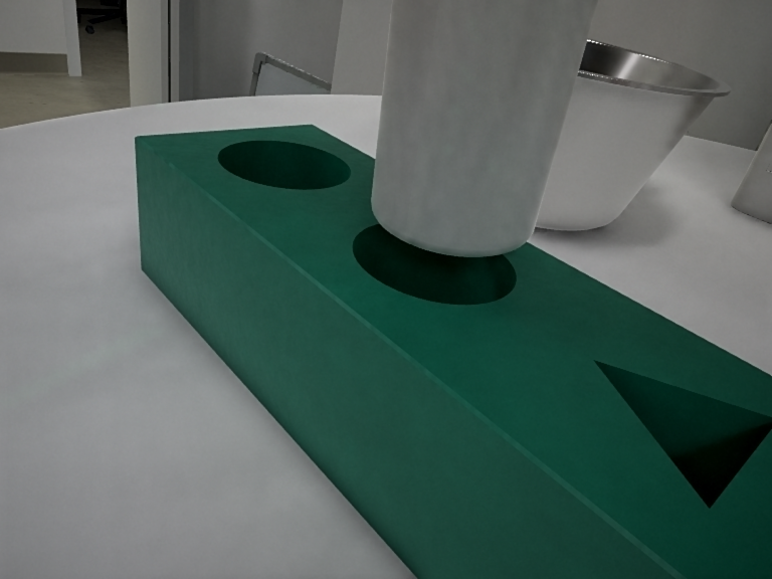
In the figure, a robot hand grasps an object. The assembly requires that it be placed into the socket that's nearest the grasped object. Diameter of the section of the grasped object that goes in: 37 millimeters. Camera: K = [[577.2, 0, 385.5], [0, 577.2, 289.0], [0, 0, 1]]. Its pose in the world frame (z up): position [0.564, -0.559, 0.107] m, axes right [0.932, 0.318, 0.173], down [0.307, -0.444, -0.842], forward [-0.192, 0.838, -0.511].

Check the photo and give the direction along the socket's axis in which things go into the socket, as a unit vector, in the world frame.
[0.00, 0.00, -1.00]
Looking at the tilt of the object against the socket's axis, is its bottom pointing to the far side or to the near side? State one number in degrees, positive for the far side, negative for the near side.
2.6
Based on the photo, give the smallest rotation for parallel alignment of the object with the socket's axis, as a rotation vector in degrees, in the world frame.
[-3, 3, 0]
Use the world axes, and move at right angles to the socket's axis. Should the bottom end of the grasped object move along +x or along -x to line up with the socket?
-x
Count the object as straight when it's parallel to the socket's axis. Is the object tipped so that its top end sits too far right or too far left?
left
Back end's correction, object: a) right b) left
a
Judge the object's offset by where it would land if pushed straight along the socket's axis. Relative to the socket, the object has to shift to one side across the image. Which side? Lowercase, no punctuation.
left
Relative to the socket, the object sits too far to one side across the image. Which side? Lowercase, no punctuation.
right
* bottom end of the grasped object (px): (450, 220)
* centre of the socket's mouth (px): (434, 258)
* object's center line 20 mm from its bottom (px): (467, 135)
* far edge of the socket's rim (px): (443, 226)
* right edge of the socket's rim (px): (516, 278)
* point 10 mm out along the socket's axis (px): (444, 219)
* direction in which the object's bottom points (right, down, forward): [-0.11, 0.83, 0.54]
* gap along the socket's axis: 9.8 mm
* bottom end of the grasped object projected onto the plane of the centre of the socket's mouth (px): (441, 258)
